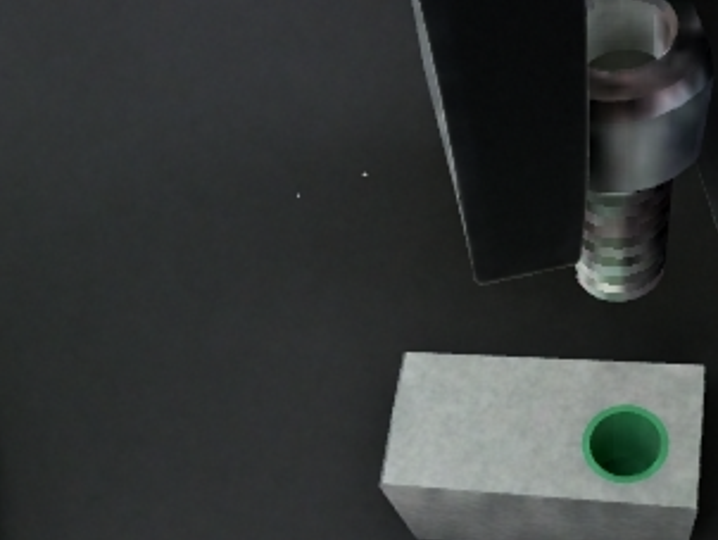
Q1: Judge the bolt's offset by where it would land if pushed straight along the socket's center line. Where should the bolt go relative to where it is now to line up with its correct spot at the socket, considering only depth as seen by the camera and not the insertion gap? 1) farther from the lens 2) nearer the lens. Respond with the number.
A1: 2
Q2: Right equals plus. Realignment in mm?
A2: 1.1 mm
